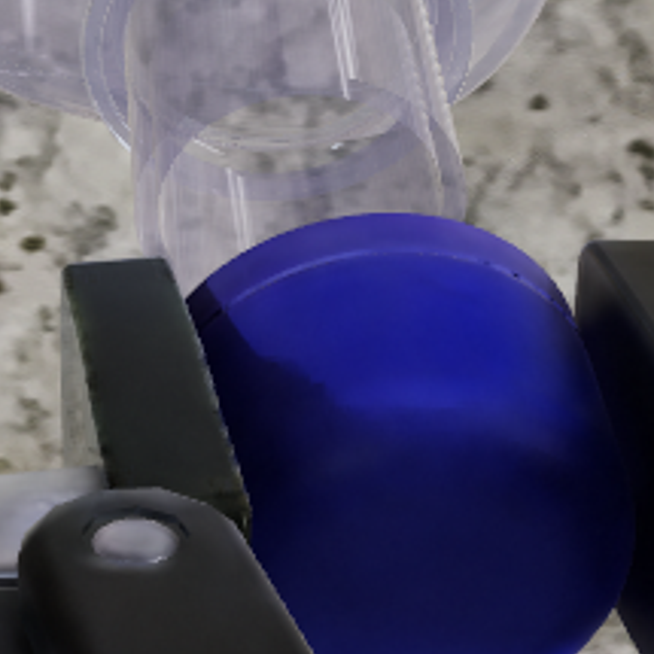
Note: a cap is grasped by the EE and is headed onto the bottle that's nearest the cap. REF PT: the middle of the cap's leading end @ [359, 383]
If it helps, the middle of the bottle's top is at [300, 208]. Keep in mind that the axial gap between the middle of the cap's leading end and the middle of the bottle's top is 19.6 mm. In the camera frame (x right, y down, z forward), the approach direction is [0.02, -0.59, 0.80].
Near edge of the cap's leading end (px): [334, 214]
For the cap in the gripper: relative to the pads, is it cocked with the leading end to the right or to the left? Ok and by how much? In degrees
0 degrees
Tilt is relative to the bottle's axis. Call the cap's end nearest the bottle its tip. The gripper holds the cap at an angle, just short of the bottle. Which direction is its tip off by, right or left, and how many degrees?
Left, 4 degrees
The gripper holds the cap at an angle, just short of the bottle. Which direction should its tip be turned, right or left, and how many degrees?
Right, 4 degrees
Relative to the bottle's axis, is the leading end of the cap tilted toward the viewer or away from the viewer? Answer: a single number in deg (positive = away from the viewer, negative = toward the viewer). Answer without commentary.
1
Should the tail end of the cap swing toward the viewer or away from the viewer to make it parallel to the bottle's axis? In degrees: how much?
1 degree away
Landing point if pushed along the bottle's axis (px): [330, 204]
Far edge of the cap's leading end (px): [382, 535]
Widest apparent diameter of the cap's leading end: 442 px
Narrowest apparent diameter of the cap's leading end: 322 px
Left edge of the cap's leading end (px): [143, 423]
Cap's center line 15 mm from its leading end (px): [402, 538]
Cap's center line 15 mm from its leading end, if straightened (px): [385, 543]
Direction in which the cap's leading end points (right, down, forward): [-0.05, -0.57, 0.82]
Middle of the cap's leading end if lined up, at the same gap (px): [325, 386]
